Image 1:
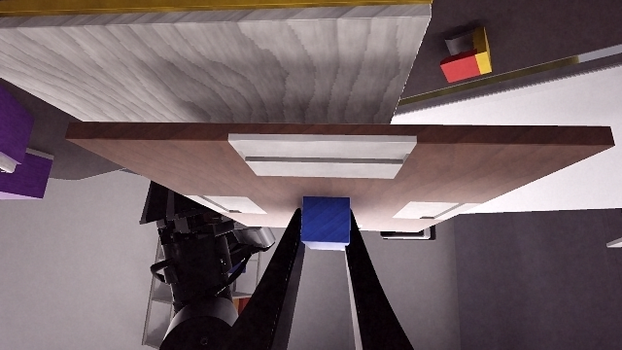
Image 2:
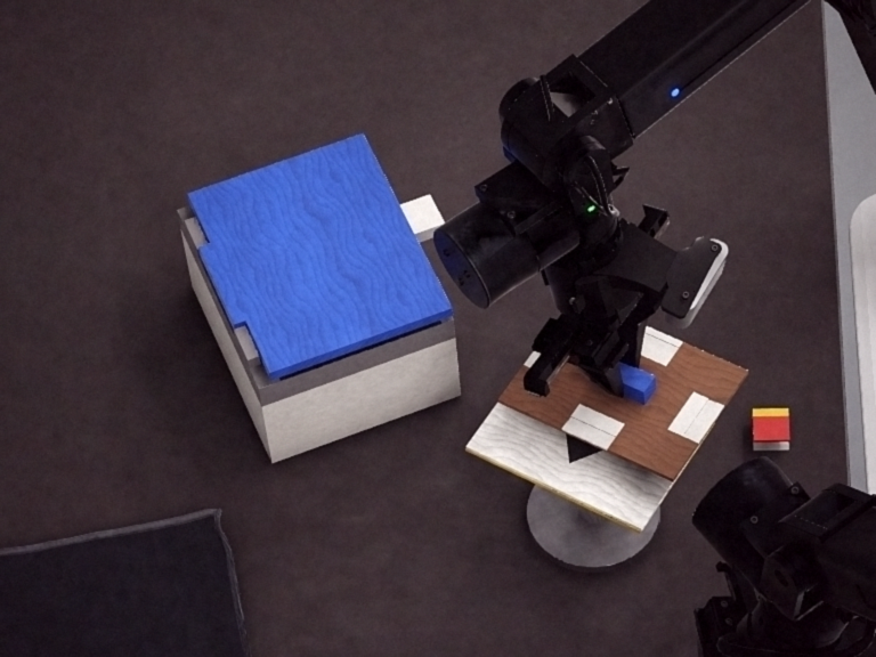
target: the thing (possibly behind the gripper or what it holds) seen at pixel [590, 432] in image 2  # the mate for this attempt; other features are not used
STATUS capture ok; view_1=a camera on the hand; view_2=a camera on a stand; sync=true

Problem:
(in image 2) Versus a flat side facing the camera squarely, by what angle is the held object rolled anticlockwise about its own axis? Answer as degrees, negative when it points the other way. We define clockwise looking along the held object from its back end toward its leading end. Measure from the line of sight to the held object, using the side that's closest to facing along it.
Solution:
-34
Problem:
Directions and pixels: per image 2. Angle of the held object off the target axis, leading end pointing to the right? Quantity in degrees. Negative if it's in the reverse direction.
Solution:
1
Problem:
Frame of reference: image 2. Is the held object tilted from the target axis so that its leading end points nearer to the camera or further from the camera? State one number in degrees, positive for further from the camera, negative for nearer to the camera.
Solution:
-1
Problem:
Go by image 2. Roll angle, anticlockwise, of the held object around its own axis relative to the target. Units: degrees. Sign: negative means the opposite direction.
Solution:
-1
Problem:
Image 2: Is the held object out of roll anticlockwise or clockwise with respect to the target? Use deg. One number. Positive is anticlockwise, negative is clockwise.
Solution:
-1
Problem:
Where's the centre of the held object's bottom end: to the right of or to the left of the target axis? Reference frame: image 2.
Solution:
right
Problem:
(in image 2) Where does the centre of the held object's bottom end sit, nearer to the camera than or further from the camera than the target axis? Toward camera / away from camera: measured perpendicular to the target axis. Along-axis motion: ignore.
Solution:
further
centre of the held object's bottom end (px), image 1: (328, 198)
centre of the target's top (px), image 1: (250, 147)
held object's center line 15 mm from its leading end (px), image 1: (327, 236)
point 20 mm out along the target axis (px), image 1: (245, 195)
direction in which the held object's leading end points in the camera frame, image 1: [0.04, -0.96, 0.28]
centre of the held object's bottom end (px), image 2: (623, 388)
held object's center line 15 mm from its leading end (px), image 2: (622, 375)
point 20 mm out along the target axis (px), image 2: (590, 415)
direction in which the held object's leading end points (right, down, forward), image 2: [0.09, 0.61, 0.79]
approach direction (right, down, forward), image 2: [0.06, 0.60, 0.80]
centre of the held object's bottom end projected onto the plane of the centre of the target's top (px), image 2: (623, 404)
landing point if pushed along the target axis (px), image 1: (329, 154)
